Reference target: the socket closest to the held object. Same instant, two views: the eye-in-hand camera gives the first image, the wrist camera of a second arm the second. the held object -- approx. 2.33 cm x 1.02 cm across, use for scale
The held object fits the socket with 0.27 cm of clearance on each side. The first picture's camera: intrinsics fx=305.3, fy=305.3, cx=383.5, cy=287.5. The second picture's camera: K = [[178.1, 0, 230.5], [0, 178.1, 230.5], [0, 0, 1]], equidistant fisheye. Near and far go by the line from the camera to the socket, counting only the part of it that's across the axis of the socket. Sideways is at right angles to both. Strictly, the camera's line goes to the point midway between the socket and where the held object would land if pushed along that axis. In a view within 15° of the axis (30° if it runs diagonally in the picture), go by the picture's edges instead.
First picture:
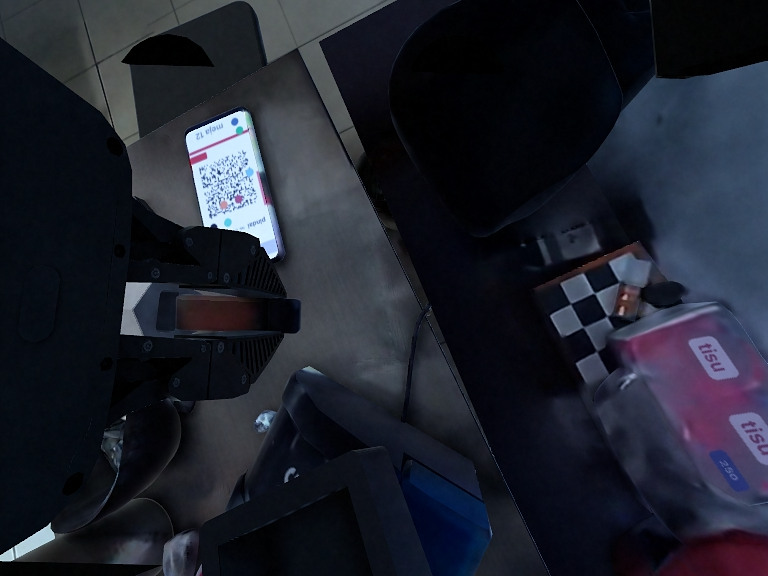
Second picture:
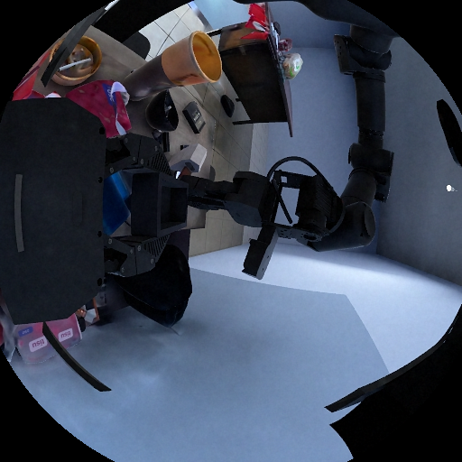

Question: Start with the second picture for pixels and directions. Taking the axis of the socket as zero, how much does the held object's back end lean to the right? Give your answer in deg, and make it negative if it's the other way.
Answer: -4

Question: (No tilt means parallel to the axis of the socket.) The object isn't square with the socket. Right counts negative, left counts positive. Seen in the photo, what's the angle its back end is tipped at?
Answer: 4°

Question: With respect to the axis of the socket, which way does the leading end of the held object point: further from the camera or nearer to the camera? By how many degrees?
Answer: nearer, 5 deg

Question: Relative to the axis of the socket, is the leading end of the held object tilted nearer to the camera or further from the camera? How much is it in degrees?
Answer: nearer, 5 deg

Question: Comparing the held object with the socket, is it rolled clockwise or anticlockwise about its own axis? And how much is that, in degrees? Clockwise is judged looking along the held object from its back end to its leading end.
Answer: anticlockwise, 7 deg

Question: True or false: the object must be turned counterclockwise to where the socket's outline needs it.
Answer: False
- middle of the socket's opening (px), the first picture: (168,311)
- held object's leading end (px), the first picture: (178,311)
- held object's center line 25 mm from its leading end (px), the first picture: (215,313)
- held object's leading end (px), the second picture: (188,169)
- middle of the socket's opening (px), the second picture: (189,166)
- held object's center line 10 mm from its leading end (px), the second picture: (186,172)
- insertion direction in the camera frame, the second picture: [0.24, -0.91, 0.34]
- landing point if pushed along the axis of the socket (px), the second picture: (189,166)
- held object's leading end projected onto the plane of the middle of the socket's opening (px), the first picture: (168,311)
